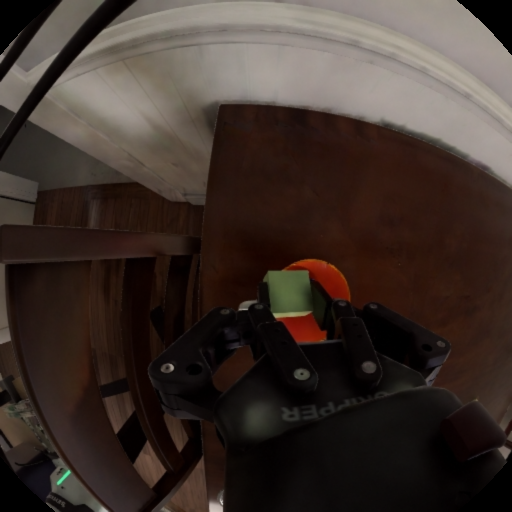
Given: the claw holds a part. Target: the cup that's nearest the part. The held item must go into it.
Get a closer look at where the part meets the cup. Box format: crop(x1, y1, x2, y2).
crop(140, 200, 370, 430)
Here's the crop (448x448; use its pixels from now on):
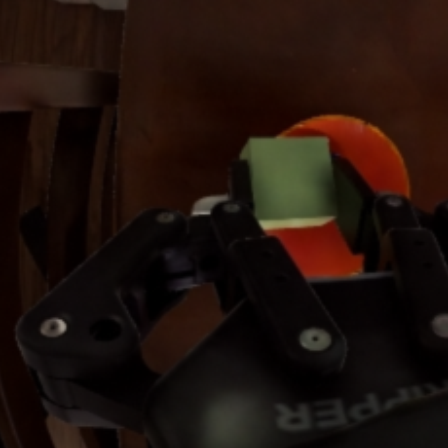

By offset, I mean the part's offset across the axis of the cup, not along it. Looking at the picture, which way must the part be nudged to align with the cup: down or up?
Down

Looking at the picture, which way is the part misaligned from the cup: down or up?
Up

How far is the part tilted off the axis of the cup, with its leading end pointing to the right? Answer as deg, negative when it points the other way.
-9

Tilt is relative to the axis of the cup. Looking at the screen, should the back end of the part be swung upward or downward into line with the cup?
downward

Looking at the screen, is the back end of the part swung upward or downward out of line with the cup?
upward

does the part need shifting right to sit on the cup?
yes

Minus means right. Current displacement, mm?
24.2 mm

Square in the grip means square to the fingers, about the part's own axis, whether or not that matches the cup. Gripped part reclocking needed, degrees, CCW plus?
-4°
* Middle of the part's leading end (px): (280, 190)
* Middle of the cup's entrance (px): (330, 201)
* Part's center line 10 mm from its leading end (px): (287, 183)
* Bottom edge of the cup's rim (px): (326, 277)
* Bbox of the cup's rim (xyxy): [248, 119, 406, 277]
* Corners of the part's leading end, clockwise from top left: (239, 154), (311, 153), (321, 225), (245, 230)
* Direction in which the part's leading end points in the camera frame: [-0.16, 0.43, 0.89]
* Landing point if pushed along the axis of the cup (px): (277, 184)
